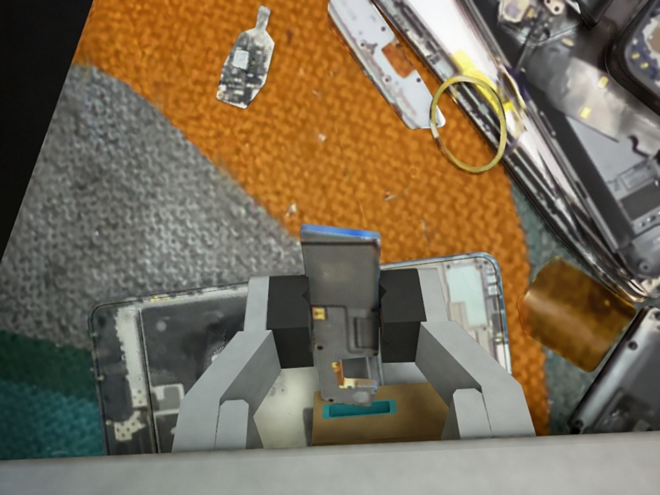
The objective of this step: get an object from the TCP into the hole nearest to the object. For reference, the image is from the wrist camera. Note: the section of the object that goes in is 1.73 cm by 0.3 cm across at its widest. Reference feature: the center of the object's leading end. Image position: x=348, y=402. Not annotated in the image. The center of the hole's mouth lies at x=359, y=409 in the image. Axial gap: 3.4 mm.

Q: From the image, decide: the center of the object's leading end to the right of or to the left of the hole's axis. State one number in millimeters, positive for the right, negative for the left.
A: -3.0
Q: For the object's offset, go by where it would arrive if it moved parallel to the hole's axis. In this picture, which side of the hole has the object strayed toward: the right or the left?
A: It has strayed toward the left.
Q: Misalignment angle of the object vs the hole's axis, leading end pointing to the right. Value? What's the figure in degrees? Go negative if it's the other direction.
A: -5
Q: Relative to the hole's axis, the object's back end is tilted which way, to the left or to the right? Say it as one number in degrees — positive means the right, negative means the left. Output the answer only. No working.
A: 5
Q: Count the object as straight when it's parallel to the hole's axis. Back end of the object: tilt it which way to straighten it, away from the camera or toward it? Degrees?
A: Away from the camera, 6°
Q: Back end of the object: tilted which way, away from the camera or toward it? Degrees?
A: Toward the camera, 6°
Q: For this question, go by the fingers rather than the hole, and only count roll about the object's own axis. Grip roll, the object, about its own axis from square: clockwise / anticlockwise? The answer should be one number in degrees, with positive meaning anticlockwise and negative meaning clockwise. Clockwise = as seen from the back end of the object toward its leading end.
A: -7
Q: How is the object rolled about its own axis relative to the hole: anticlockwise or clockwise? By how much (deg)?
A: Clockwise, 5 degrees
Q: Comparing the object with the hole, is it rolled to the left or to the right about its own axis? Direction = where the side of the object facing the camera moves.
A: Left
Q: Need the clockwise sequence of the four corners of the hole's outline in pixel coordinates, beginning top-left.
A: x=329, y=405, x=389, y=400, x=390, y=412, x=328, y=417
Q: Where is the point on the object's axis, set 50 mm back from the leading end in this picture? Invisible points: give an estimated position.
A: x=344, y=282
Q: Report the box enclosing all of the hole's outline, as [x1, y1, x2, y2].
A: [328, 400, 390, 417]
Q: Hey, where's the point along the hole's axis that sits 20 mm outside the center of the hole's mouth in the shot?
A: x=351, y=363
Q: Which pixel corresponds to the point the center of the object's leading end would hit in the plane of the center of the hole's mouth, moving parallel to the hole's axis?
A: x=349, y=409
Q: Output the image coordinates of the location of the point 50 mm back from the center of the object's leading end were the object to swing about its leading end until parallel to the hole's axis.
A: x=324, y=272
